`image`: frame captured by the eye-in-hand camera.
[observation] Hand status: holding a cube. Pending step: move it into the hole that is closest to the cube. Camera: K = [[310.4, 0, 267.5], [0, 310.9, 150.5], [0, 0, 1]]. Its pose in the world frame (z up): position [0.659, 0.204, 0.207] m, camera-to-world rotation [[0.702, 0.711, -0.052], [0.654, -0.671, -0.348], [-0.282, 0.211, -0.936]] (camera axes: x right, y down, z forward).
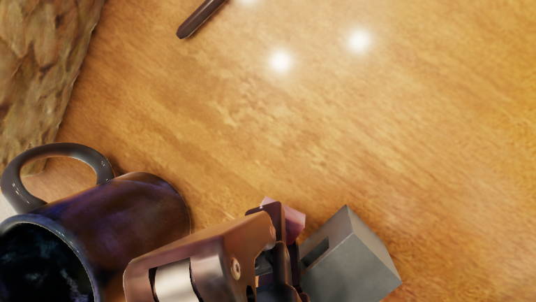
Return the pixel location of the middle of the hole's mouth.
[313, 254]
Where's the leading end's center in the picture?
[294, 235]
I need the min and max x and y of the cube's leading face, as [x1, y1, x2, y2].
[282, 214, 305, 257]
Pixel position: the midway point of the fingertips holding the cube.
[272, 227]
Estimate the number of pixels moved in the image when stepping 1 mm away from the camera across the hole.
0.5
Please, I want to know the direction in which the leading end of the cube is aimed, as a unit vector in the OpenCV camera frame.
[0.84, 0.54, -0.02]
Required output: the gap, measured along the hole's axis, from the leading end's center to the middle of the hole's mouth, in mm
14.9
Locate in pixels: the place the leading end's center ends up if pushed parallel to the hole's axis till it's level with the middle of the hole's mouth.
[312, 253]
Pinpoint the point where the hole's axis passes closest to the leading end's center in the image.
[295, 236]
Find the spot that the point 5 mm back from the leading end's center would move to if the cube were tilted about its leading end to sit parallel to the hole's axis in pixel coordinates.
[288, 229]
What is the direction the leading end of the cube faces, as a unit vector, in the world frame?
[0.98, 0.19, -0.11]
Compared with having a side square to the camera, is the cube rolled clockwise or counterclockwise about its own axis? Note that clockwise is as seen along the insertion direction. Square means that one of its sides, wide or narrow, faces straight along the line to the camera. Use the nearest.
clockwise
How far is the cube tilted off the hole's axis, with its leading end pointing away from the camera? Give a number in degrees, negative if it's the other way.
0.4
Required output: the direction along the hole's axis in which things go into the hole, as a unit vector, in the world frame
[1.00, 0.00, 0.00]
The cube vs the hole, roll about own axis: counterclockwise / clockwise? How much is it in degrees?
2.1 deg clockwise
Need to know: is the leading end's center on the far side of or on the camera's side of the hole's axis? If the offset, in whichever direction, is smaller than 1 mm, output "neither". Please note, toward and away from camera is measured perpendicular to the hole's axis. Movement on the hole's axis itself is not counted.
far side
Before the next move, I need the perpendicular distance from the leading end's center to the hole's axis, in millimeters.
3.4
